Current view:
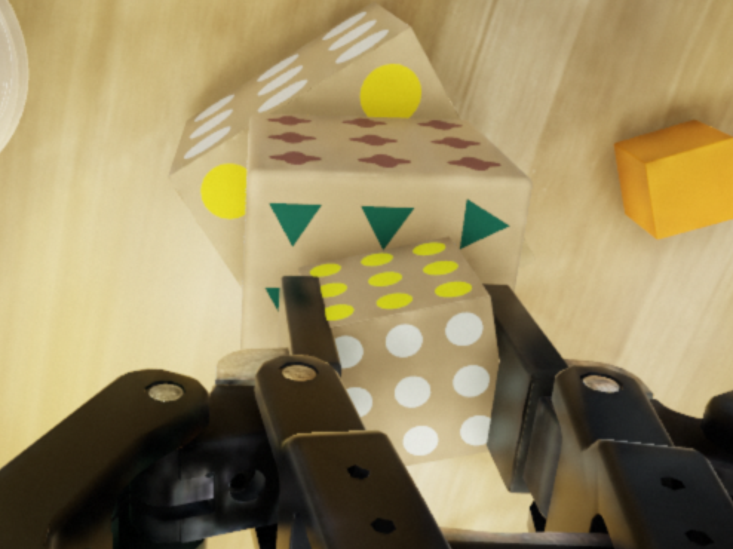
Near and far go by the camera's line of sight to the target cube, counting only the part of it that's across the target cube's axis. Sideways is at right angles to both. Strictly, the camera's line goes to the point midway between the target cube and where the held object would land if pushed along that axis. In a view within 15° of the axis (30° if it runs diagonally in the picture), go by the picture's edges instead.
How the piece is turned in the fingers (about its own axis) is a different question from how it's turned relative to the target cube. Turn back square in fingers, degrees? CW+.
+14°

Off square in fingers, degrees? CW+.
-14°

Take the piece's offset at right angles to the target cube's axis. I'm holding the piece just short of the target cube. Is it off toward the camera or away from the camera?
It's off away from the camera.

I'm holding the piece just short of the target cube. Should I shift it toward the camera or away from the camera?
I should shift it toward the camera.

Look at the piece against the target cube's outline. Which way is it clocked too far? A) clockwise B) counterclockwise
B
